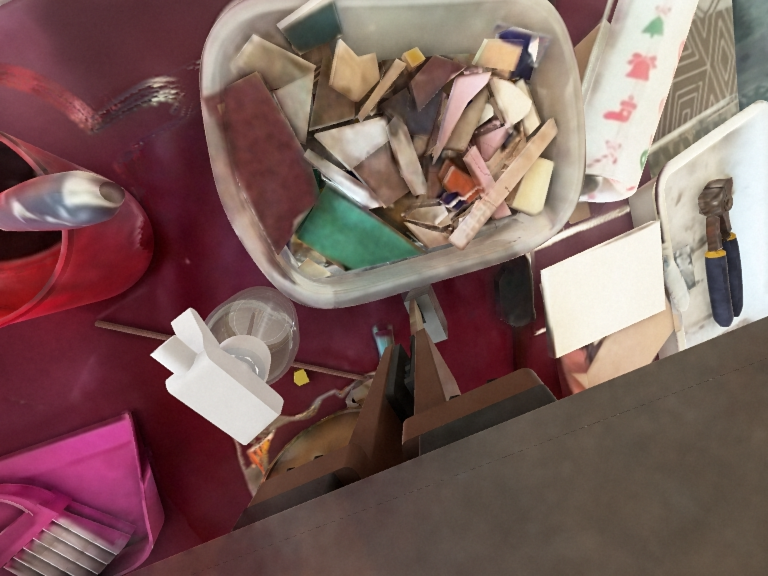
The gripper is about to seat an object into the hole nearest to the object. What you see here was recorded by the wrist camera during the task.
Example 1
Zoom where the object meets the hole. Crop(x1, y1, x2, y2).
crop(370, 260, 470, 360)
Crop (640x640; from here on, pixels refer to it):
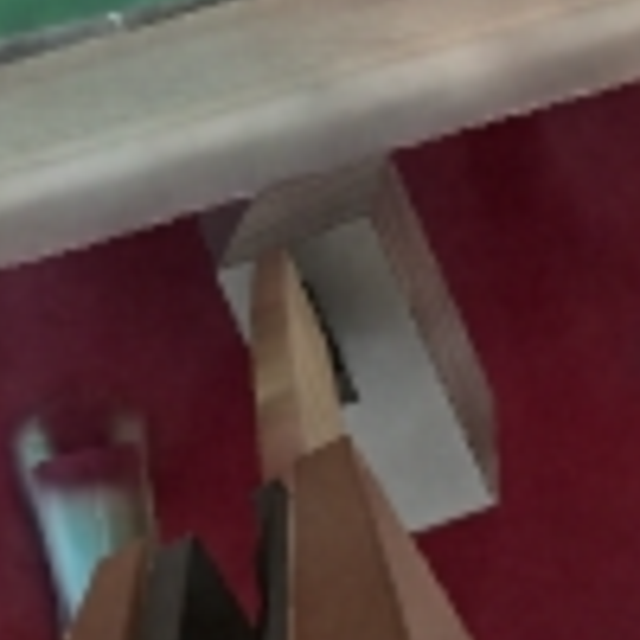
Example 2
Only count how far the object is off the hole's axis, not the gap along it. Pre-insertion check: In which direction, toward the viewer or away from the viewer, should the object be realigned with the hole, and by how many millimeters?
Away from the viewer, 5.0 mm
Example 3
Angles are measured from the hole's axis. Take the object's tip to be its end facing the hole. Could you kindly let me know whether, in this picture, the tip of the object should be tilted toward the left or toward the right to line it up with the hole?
The tip should be tilted toward the right.
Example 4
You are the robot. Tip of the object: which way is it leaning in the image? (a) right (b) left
b
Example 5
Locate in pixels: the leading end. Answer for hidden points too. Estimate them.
(290, 299)
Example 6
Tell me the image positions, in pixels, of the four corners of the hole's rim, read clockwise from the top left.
(273, 293), (307, 279), (360, 400), (325, 413)
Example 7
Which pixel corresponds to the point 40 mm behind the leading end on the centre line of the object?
(300, 422)
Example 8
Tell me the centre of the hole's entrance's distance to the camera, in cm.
21.5 cm
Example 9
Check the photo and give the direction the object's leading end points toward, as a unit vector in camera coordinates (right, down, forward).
[0.08, -0.22, 0.97]
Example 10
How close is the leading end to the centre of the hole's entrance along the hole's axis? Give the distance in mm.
2.0 mm
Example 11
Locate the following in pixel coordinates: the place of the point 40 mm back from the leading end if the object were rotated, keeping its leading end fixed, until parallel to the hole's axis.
(247, 414)
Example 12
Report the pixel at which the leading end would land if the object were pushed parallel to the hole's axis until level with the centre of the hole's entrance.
(292, 294)
